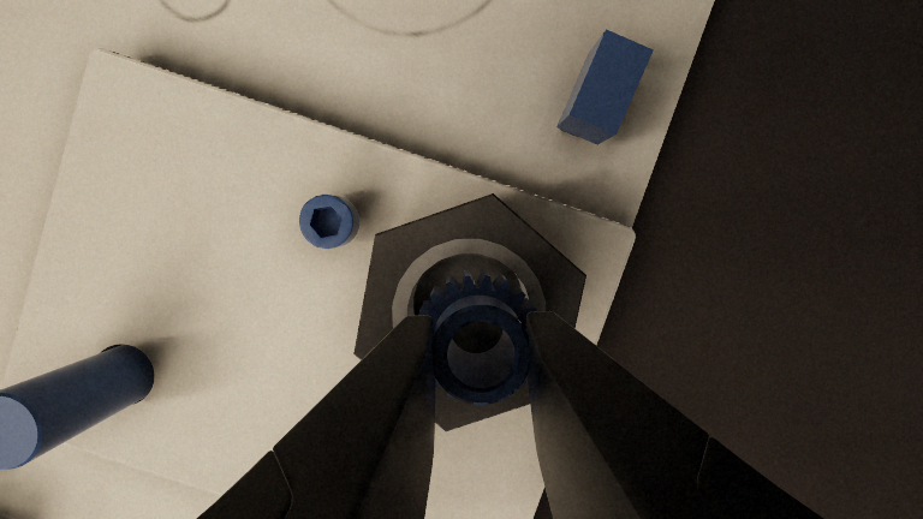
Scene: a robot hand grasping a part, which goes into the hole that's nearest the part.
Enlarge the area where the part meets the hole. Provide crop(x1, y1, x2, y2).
crop(380, 170, 640, 430)
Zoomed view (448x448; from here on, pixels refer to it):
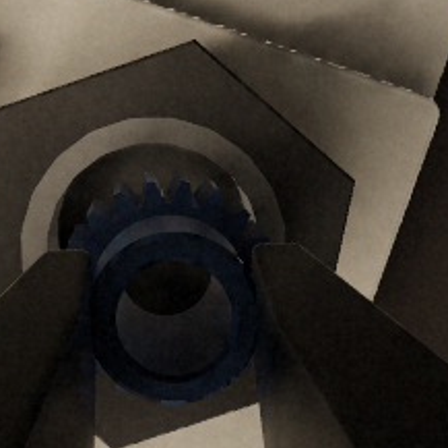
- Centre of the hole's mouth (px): (153, 250)
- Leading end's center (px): (165, 270)
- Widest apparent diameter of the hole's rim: 214 px
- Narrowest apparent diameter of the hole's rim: 210 px
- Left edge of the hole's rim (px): (46, 250)
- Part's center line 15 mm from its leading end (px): (171, 304)
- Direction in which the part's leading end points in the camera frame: [-0.01, -0.08, 1.00]
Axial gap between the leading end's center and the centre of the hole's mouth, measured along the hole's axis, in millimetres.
Unclear when looking along the axis: roughly 0 to 10 mm. A side view would help.
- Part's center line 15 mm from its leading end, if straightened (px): (169, 304)
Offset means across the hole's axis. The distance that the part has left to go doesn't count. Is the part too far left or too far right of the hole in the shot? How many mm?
Right, 1 mm
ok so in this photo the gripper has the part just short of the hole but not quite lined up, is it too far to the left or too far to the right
too far to the right
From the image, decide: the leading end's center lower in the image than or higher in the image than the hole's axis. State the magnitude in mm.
2 mm lower
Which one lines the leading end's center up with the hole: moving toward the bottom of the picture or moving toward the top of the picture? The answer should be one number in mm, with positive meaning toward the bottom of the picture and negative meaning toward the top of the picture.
-2
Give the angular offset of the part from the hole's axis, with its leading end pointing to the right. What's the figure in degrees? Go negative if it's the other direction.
-1
